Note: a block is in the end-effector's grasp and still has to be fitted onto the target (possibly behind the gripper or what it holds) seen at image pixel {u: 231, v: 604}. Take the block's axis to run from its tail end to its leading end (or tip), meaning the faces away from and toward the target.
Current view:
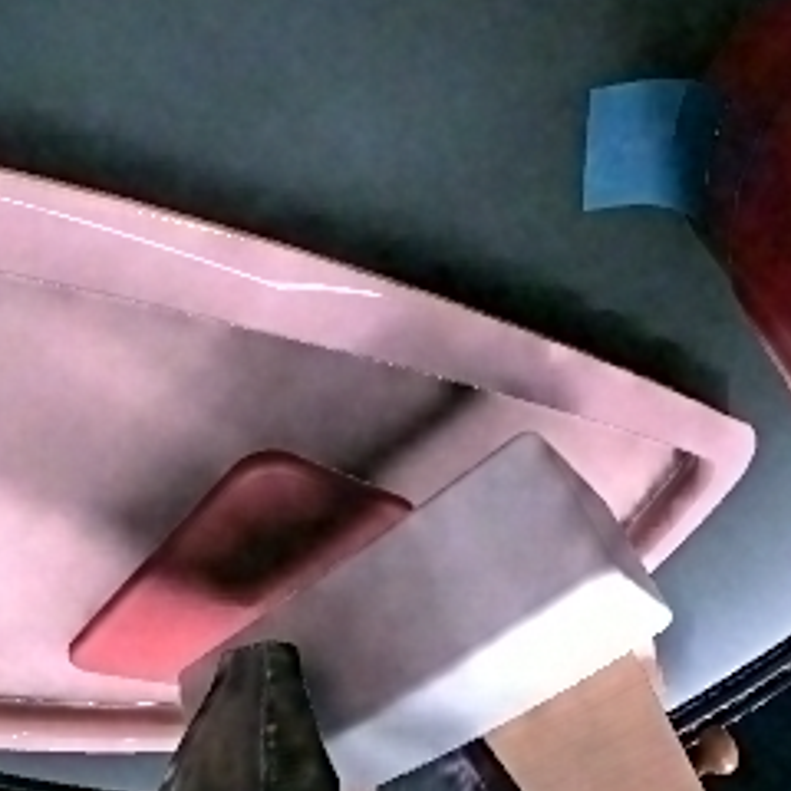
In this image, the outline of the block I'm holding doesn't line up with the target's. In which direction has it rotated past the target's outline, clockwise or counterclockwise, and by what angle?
Clockwise, 7°.
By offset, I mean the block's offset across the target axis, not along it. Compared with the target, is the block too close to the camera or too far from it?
Too close
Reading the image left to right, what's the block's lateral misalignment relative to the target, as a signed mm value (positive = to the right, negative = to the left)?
+27.1 mm
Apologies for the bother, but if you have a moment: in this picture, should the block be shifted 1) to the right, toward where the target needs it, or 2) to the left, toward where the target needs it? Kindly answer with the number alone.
2
